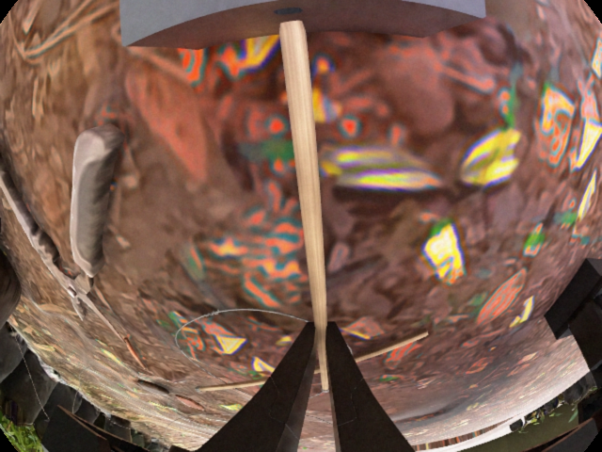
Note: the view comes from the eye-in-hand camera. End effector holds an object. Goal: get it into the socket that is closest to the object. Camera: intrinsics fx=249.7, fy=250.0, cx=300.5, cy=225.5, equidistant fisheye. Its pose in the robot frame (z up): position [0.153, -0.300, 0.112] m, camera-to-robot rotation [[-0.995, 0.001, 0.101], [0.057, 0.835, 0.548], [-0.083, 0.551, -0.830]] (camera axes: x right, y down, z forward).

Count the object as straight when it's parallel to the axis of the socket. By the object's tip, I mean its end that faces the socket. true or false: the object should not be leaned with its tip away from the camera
false
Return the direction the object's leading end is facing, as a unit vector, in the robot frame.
[0.04, -1.00, 0.07]
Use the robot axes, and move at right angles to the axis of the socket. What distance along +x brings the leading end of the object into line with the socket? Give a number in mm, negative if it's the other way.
+0.7
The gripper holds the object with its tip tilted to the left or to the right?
The tip is tilted to the left.
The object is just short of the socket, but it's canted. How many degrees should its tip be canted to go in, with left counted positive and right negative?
-2.6°
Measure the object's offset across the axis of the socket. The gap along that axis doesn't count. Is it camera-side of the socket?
Yes.
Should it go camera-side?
No.
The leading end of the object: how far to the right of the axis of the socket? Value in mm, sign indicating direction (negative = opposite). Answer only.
+0.6
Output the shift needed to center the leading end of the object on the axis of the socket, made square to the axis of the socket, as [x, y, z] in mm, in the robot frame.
[0.7, 0.0, -1.5]
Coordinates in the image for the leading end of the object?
(291, 22)
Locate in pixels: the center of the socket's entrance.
(288, 11)
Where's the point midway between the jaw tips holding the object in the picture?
(323, 325)
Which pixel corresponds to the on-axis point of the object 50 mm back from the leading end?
(312, 223)
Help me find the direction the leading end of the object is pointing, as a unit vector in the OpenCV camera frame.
[-0.10, -0.79, -0.60]
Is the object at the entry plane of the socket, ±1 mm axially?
No
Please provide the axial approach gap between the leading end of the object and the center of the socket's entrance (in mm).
3.1 mm
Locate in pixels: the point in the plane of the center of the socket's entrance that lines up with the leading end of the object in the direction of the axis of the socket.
(290, 9)
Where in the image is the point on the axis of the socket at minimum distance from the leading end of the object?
(288, 24)
